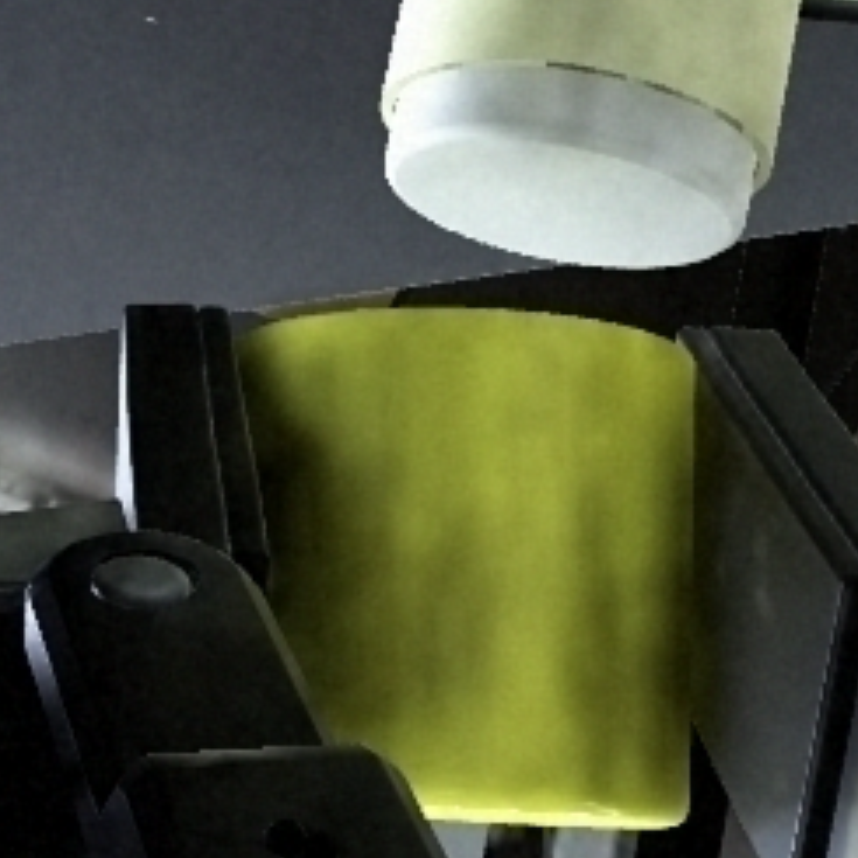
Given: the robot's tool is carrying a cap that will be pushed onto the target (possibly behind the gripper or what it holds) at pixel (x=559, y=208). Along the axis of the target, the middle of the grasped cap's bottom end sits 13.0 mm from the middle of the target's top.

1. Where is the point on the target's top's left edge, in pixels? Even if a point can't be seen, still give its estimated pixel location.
[380, 173]

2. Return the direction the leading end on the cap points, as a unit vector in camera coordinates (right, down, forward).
[0.06, -0.97, 0.22]

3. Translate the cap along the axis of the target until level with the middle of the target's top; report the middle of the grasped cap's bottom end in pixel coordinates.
[498, 176]

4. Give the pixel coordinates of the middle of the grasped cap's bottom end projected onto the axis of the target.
[523, 386]

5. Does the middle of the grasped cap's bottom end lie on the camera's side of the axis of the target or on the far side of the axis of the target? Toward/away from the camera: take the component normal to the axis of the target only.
Camera's side

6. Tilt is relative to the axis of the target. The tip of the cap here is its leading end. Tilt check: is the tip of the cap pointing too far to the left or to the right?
left

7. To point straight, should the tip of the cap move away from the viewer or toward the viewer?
away
